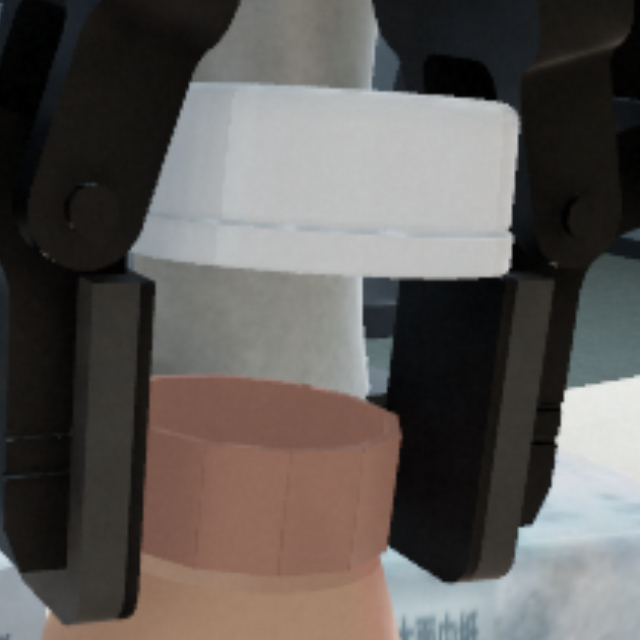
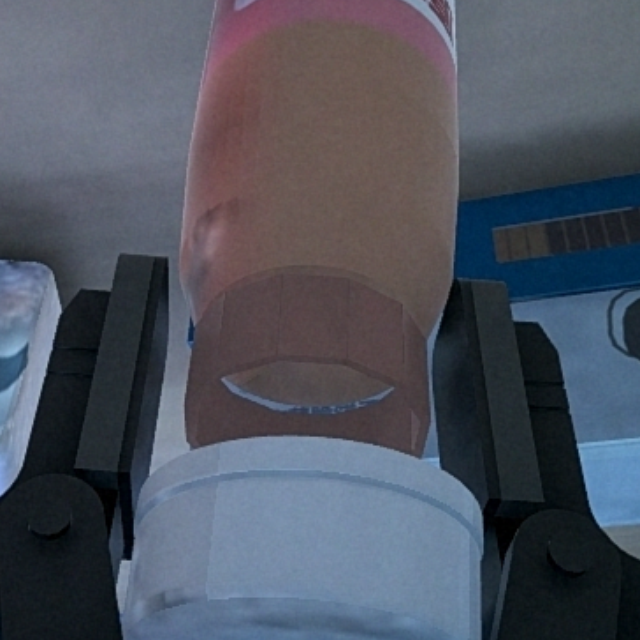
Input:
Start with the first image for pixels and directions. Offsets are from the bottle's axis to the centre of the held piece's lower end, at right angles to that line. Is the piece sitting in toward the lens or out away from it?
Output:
in
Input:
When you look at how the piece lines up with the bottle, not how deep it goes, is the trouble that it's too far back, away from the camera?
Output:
No
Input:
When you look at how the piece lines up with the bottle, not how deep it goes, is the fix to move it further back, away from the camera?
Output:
Yes
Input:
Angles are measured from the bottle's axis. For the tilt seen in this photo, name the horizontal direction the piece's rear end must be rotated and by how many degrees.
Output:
Right, 2°
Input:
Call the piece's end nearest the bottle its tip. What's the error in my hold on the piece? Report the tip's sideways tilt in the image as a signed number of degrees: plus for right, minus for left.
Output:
2°
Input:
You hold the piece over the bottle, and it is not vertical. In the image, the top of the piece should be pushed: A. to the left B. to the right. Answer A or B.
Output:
B
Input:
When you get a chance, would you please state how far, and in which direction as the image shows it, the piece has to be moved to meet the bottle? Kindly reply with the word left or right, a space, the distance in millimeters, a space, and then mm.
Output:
left 5.6 mm
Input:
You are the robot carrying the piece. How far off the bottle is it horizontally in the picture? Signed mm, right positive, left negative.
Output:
+5.6 mm
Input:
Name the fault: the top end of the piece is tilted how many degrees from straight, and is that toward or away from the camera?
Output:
5 degrees away from the camera
